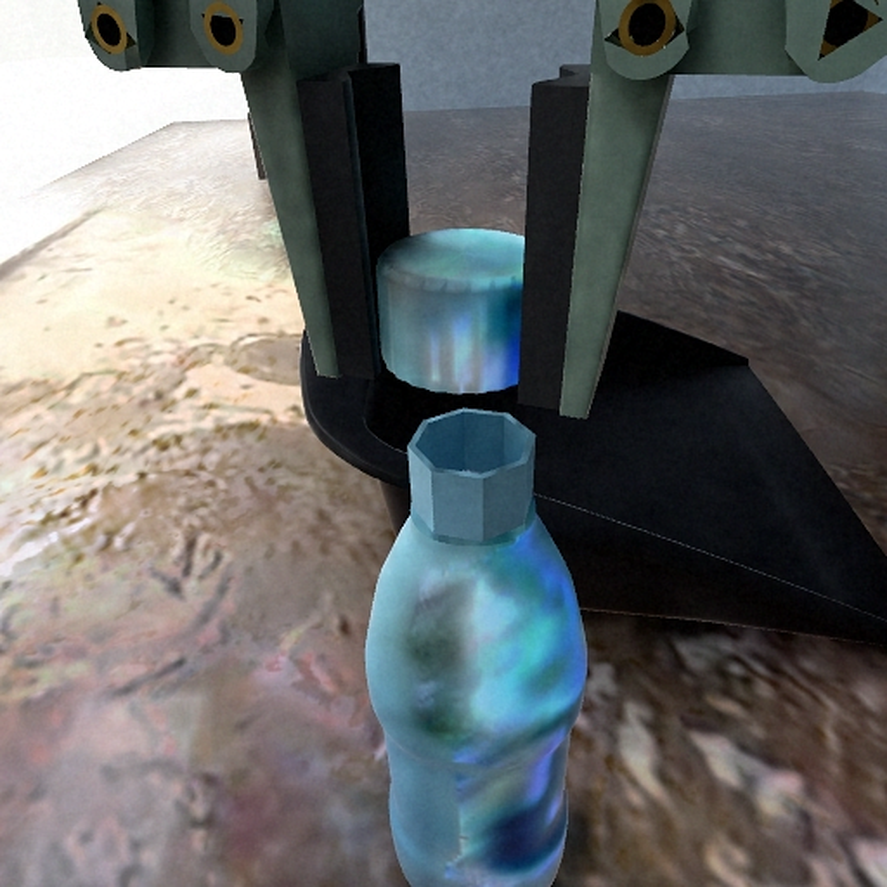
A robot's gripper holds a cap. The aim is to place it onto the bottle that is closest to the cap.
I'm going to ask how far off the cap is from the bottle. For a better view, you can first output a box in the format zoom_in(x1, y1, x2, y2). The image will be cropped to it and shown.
zoom_in(310, 230, 720, 640)
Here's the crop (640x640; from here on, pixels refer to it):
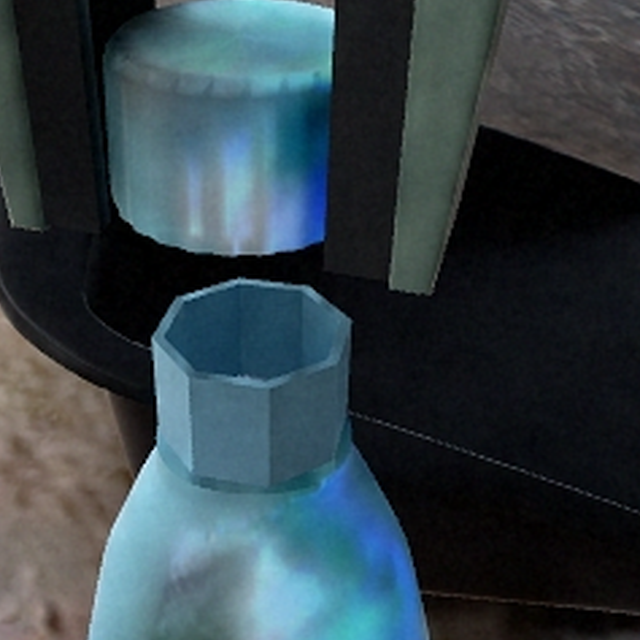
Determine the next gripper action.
Move the cap 1.4 mm to the right and 2.4 mm toward the viewer. Then slide it straight on.
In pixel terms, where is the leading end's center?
(240, 192)
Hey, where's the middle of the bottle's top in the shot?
(252, 328)
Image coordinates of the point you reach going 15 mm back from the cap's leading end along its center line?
(240, 75)
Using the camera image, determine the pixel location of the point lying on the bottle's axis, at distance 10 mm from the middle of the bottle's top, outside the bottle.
(252, 262)
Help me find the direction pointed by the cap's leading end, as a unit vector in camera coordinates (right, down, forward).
[0.02, 0.82, 0.57]
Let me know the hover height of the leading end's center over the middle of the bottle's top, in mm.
18.7 mm
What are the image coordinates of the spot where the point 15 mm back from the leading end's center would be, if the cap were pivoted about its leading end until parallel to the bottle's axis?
(238, 74)
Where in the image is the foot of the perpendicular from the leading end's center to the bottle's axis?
(251, 201)
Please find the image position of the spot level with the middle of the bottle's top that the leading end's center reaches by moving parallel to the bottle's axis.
(242, 319)
